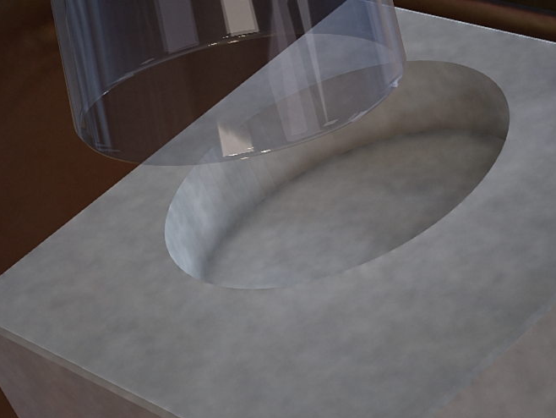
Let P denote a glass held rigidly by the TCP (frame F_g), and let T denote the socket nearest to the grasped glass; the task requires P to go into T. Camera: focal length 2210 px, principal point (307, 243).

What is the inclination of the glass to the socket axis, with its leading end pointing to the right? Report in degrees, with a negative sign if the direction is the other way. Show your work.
Leading end at (241, 95)
20 mm back along its center line: (224, 14)
If it were straight, that would be at (207, 24)
The difference has a component of 19.5 px to the right
At about 4.42 px/mm, that's 19.5 / 4.42 = 4.4 mm
Its tail end leans asin(4.4 / 20) = 13° that way, so its leading end points to the left
Answer: -13
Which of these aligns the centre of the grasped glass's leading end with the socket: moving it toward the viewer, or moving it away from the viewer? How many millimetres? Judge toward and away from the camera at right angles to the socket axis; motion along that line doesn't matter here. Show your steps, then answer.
Leading end at (241, 95), socket at (334, 168)
Gap along the axis ≈ 11.2 mm
Pushed straight in, it lands at (259, 134)
Its miss has a component of 62.7 px away from the viewer
Scale that way ≈ 2.12 px/mm
Offset = 62.7 / 2.12 = 29.6 mm
Answer: Toward, 29.6 mm
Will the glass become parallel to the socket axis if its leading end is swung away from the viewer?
Yes
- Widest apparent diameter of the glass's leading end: 335 px
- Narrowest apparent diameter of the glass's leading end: 119 px
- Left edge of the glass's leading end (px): (77, 134)
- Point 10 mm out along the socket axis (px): (317, 132)
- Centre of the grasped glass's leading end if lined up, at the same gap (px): (315, 128)
